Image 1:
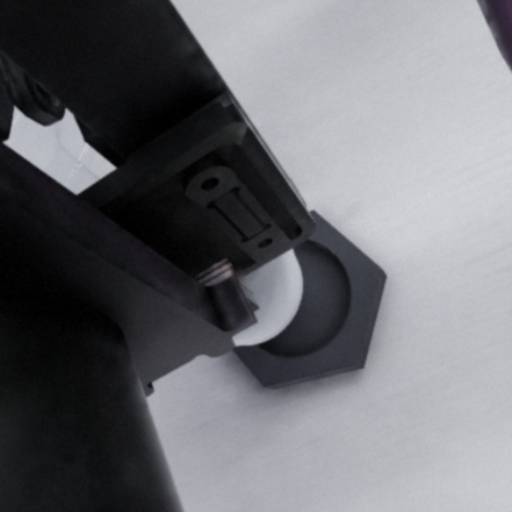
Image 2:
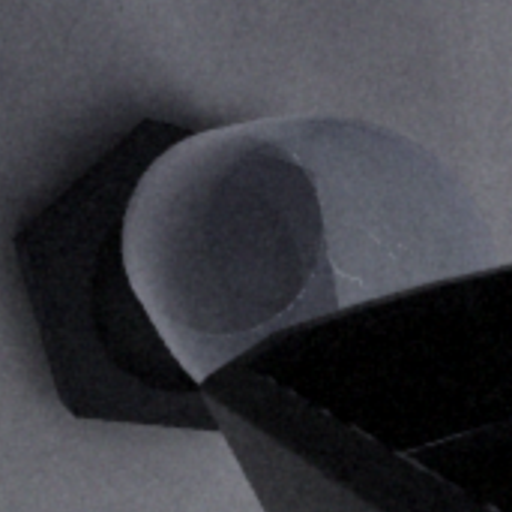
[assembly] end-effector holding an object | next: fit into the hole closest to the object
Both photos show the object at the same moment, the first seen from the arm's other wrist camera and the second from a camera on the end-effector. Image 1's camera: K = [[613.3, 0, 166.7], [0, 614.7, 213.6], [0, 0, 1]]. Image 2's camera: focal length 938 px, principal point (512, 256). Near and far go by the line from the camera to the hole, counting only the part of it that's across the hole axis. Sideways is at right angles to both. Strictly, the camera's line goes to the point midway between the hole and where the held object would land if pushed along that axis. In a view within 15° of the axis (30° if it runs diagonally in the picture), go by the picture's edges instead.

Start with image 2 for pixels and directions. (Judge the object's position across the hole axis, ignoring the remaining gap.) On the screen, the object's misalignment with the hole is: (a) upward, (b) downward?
(a) upward
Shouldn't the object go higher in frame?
No
